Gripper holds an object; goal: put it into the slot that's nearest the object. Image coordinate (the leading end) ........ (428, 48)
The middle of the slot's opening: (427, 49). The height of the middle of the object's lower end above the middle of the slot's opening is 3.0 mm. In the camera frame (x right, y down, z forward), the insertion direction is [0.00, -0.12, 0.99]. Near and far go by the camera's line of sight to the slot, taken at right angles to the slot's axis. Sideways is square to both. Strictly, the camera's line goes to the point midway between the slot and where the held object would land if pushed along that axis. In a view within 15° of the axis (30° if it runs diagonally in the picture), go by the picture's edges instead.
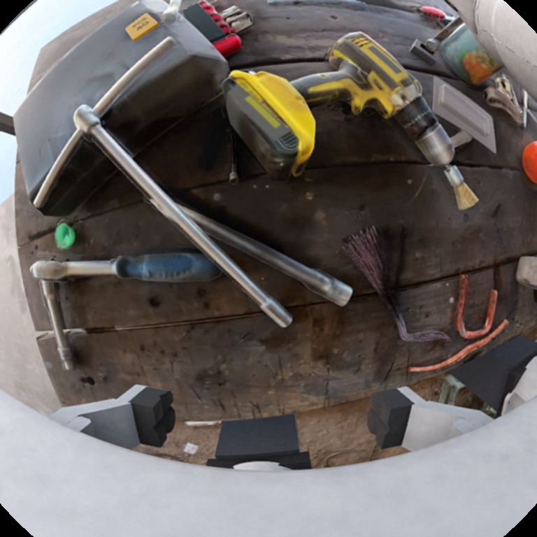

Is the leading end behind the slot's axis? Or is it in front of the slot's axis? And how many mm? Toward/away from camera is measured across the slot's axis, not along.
Can't tell exactly from this view: somewhere between 6.0 mm in front and 9.0 mm behind. I'd look again from closer, or from another side.
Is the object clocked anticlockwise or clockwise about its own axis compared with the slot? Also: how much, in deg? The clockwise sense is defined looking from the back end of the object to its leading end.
Hard to tell from this view: probably between 16° clockwise and 18° anticlockwise. A closer look or another angle would help.
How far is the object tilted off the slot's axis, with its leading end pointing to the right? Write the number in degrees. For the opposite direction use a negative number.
-5
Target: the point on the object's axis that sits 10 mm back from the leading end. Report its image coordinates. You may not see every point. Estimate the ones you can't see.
(431, 45)
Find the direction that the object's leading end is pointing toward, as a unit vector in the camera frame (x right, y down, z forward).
[-0.07, -0.16, 0.98]
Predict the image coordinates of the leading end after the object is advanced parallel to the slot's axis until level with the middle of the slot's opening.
(427, 49)
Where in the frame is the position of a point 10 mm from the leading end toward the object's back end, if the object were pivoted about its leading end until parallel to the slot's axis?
(431, 45)
